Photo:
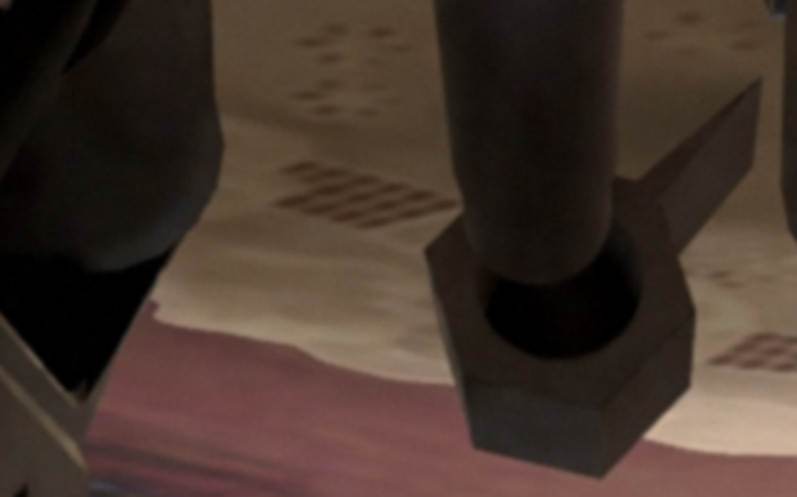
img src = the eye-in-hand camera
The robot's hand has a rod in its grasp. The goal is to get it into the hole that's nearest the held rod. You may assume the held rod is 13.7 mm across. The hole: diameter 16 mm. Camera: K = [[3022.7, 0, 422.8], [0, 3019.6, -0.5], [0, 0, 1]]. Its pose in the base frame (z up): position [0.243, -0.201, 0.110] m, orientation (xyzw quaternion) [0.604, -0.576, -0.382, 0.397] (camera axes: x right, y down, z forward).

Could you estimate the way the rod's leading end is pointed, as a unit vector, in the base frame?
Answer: [-1.00, -0.09, -0.02]
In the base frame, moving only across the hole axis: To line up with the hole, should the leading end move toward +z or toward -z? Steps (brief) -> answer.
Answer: Move to the right ≈ 1.6 mm, along [0.10, -0.99, -0.05]
Move away from the viewer ≈ 2.5 mm, along [-0.01, 0.05, -1.00]
z: 1.6 × -0.05 + 2.5 × -1.0 = -2.6 mm
Answer: -z
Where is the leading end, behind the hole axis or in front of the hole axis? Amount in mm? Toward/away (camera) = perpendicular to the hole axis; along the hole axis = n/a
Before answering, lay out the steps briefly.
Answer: Leading end at x=536, y=216, hole at x=559, y=278
Gap along the axis ≈ 25.6 mm
Pushed straight in, it lands at x=543, y=304
Its miss has a component of 25.5 px toward the viewer
Scale that way ≈ 10.05 px/mm
Offset = 25.5 / 10.05 = 2.5 mm
Answer: 2.5 mm in front
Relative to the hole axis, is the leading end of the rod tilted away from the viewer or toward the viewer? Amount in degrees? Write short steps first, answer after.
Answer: If it were straight, the rod would be seen about 19° from end-on
It's seen about 18° from end-on
Its back end leans 19 - 18 = 1° toward the viewer, so its leading end points away from the viewer
Answer: 1° away
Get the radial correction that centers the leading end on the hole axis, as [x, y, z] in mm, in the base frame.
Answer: [0.2, -1.5, -2.6]
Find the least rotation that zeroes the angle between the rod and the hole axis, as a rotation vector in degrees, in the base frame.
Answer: [0, 1, 1]
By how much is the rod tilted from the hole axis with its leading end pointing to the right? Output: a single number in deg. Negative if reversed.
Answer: -1
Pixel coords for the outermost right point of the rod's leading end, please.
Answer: x=610, y=211
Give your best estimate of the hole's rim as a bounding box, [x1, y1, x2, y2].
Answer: [475, 199, 643, 358]
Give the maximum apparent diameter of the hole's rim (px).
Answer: 168
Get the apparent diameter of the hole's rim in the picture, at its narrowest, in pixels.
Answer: 159
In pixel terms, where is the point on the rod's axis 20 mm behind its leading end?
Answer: x=534, y=139
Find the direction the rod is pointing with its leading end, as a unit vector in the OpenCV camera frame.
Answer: [0.05, 0.38, 0.92]
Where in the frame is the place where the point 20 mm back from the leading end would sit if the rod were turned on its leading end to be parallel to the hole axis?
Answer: x=530, y=136
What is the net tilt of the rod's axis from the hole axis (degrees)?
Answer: 1
